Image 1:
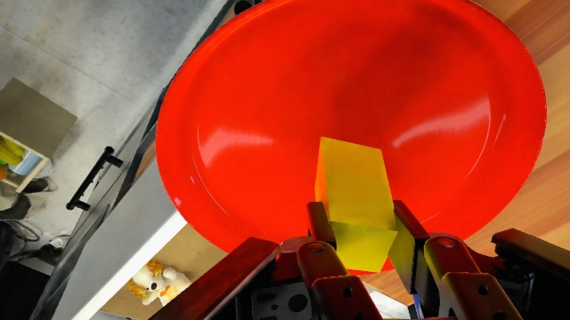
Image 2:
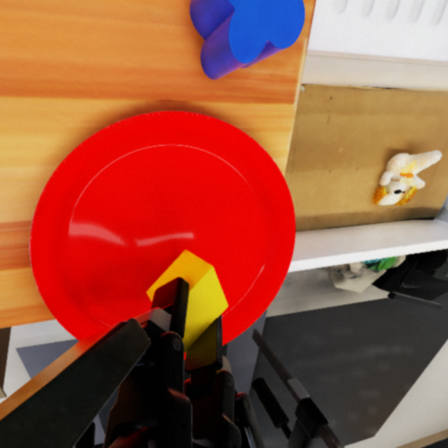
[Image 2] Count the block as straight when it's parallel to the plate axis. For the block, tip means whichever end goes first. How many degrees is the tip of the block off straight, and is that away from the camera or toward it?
5.1°, away from the camera
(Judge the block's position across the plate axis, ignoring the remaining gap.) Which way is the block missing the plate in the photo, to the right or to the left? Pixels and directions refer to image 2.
It's missing it to the left.
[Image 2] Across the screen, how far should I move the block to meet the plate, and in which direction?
8.7 mm to the right
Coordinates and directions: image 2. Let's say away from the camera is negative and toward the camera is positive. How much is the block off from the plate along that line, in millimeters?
-4.9 mm
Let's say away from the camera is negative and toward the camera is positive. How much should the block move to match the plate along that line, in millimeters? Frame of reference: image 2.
+4.9 mm
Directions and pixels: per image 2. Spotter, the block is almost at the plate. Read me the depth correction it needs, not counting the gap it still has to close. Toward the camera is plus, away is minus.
+4.9 mm
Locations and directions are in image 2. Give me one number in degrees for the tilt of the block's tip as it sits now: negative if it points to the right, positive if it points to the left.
+9.7°
